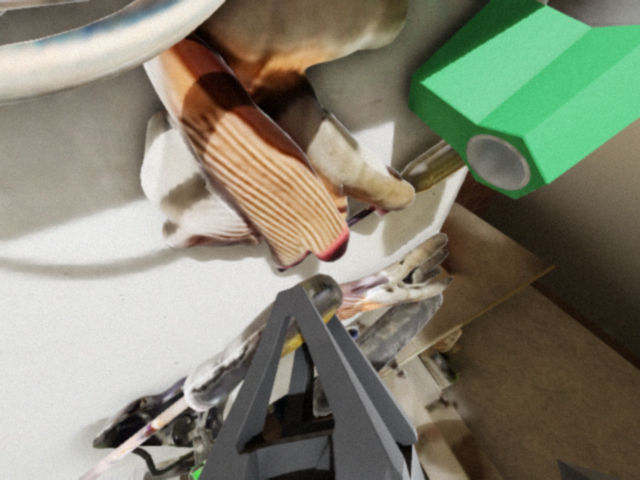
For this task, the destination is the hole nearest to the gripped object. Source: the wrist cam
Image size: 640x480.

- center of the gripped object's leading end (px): [337, 282]
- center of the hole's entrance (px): [494, 163]
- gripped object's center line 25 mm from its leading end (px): [303, 309]
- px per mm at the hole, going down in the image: 2.1
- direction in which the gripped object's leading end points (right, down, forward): [0.79, -0.61, 0.00]
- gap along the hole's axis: 99.6 mm
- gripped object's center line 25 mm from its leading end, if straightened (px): [305, 308]
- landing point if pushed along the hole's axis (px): [492, 159]
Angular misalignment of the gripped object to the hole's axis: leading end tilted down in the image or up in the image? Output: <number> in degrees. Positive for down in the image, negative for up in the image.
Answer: 0
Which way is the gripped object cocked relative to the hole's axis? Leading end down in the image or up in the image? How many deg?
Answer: 0°
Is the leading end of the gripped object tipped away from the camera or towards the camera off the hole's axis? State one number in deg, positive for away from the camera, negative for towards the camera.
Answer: 10
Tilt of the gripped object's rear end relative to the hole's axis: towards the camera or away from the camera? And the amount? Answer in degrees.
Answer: 10° towards
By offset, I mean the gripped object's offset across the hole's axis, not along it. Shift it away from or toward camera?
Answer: Away
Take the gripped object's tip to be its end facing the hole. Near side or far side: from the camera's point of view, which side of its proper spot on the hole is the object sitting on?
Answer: Near side
